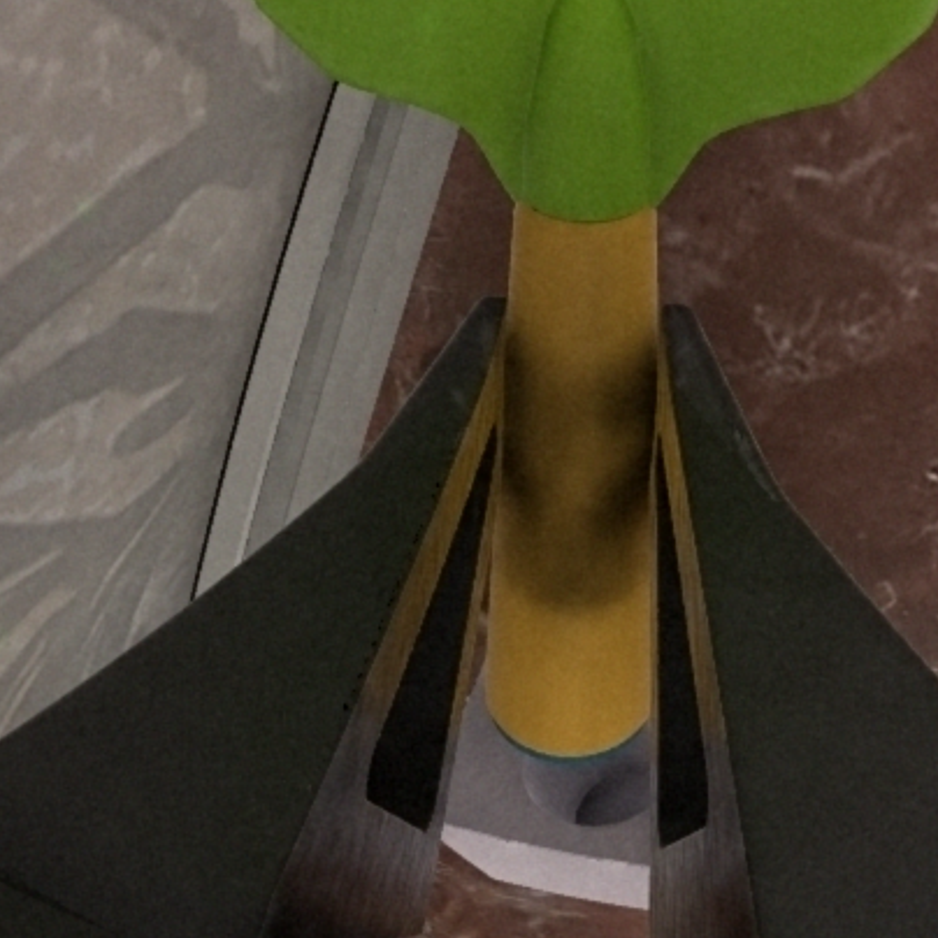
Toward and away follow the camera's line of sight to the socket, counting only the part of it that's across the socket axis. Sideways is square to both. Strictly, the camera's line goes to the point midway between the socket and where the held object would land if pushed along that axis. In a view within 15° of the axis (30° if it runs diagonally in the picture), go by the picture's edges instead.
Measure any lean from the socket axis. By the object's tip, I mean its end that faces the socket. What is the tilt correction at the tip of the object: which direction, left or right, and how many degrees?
Right, 15°
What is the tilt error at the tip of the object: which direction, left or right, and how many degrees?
Left, 15°
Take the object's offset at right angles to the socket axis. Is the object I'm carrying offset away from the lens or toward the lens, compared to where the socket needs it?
It's offset away from the lens.
